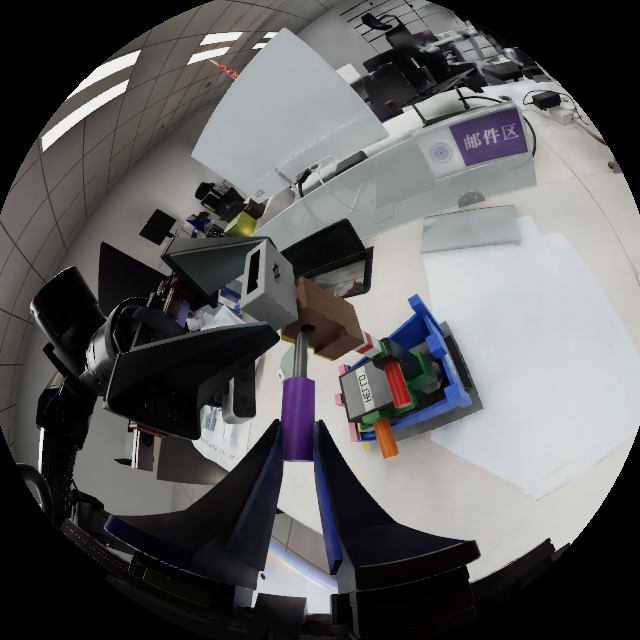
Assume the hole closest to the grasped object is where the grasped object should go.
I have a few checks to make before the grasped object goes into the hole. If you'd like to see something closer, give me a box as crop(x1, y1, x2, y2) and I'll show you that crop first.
crop(250, 290, 350, 390)
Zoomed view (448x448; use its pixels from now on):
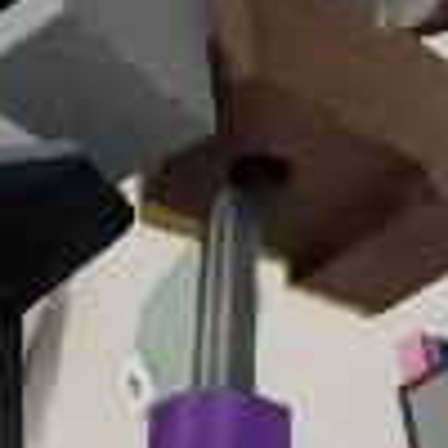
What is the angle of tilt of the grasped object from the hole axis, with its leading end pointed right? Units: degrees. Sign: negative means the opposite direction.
8.3
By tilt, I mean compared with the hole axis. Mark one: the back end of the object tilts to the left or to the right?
left
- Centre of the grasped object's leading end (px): (232, 194)
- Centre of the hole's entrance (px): (256, 174)
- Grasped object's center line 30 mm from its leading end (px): (222, 416)
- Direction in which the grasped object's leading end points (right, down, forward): [-0.01, -0.78, 0.63]
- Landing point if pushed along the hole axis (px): (229, 177)
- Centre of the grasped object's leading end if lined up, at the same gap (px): (259, 191)
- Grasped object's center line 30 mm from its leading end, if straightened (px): (262, 415)
